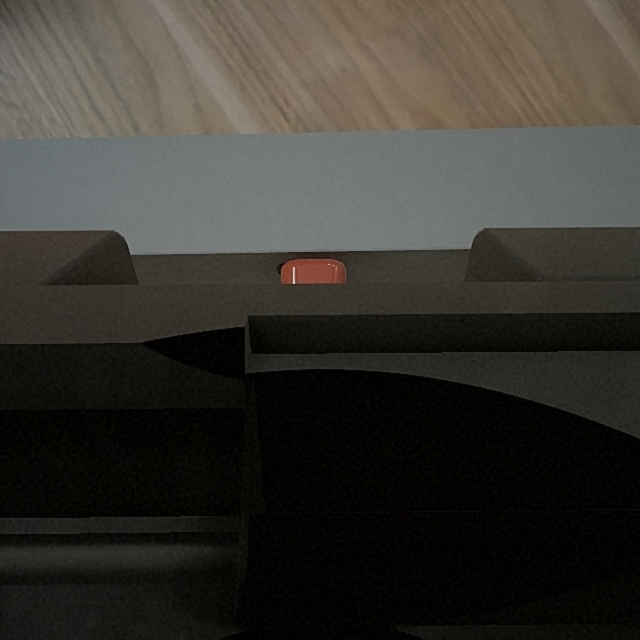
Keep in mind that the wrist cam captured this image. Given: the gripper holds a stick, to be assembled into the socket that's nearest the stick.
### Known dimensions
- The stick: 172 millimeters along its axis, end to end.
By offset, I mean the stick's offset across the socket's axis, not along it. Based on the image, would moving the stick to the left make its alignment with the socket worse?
No
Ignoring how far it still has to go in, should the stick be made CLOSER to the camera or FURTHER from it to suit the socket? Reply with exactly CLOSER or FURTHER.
FURTHER
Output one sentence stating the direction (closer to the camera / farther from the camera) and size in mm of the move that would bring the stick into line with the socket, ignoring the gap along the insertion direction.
Move it 11.2 mm farther from the camera.
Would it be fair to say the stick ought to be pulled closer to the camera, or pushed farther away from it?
pushed
